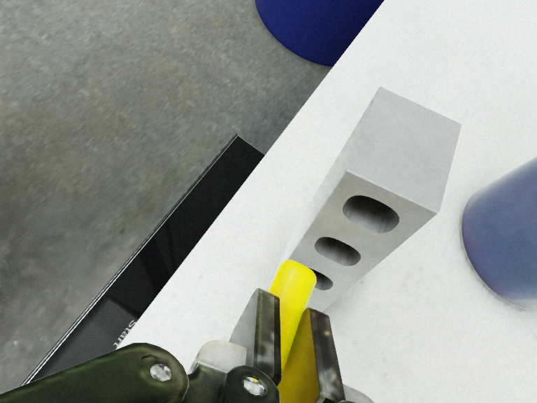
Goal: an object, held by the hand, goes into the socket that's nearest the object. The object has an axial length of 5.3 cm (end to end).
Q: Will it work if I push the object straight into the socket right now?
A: No. Tilt the object's back end 10° toward the viewer, pivoting on its leading end. Move the object 8.8 mm to the right and 2.2 mm toward the viewer. Then guide it straight in.
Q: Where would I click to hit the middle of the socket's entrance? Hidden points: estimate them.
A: (336,251)
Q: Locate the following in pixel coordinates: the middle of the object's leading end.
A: (300,266)
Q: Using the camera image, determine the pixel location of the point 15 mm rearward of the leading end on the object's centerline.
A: (282,311)
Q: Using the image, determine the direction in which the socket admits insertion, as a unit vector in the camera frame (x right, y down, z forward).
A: [0.38, -0.79, 0.49]
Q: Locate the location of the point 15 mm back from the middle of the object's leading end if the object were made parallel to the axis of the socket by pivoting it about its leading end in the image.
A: (283,309)
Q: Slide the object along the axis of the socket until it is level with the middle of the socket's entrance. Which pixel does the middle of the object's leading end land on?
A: (309,244)
